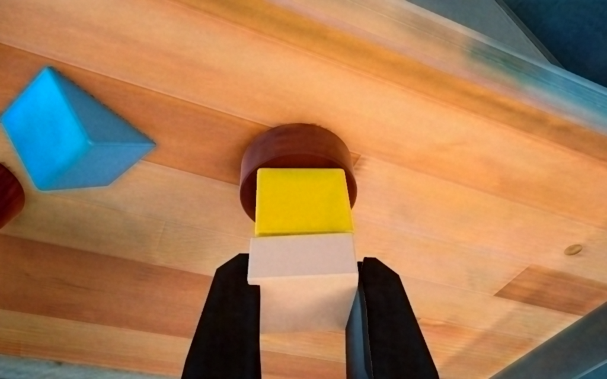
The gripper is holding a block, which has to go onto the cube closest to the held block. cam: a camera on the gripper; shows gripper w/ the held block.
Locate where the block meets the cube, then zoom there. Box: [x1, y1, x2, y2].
[160, 169, 370, 379]
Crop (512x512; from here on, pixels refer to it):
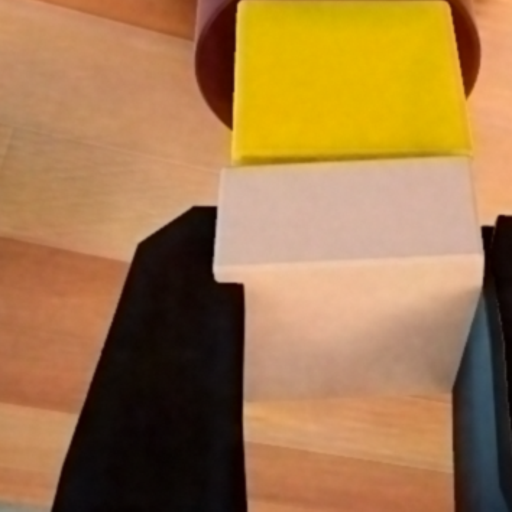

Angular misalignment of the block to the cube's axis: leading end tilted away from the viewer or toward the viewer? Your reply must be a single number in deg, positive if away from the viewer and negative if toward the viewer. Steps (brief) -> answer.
If it were straight, the block would be seen about 53° from end-on
It's seen about 54° from end-on
Its tail end leans 54 - 53 = 1° away from the viewer, so its leading end points toward the viewer
=> -1

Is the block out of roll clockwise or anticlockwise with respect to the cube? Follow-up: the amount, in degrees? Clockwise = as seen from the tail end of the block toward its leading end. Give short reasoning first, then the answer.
Across its leading end, its midline runs from (235, 239) to (468, 228)
Matched to the cube, that would run from (234, 232) to (467, 235)
So it's rolled about 6° anticlockwise
=> Anticlockwise, 6 degrees

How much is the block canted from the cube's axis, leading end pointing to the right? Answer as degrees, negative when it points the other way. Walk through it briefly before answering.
Leading end at (351, 233)
10 mm back along its center line: (353, 304)
If it were straight, that would be at (355, 304)
The difference has a component of 2.3 px to the left
At about 8.72 px/mm, that's 2.3 / 8.72 = 0.3 mm
Its tail end leans asin(0.3 / 10) = 2° that way, so its leading end points to the right
=> 2

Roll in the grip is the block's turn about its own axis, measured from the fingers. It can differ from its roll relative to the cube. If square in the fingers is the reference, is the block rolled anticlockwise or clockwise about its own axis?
Anticlockwise

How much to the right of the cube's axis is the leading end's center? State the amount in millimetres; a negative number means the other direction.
0.3

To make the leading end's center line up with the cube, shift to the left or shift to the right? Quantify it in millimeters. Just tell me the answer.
Left, 0.3 mm

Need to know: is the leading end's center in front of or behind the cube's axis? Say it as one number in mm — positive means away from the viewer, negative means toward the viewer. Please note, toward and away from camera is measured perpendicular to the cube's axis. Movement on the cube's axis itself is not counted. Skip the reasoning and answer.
-1.9

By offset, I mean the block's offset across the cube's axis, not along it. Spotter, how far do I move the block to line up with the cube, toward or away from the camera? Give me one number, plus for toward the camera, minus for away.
-1.9 mm

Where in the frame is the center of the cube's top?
(349, 231)

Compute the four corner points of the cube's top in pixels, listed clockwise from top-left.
(229, 155), (478, 155), (451, 296), (235, 299)

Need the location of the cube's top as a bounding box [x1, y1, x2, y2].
[229, 155, 478, 299]

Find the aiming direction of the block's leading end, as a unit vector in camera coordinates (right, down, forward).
[-0.02, -0.70, 0.71]

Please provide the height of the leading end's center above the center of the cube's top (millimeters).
1.8 mm

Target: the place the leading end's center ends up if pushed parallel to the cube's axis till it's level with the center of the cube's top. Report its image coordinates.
(350, 222)
